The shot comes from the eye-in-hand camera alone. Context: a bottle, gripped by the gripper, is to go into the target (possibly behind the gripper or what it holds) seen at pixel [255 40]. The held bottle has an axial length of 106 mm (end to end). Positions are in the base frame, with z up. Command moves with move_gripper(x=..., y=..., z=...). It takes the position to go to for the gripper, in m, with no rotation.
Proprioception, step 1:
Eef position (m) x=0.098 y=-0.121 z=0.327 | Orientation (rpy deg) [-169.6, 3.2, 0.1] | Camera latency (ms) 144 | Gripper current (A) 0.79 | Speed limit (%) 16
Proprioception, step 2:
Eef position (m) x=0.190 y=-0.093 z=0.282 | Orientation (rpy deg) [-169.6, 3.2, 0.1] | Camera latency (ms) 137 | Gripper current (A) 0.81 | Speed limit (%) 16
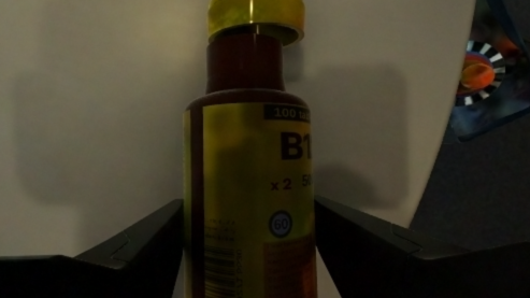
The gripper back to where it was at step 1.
move_gripper(x=0.098, y=-0.121, z=0.327)
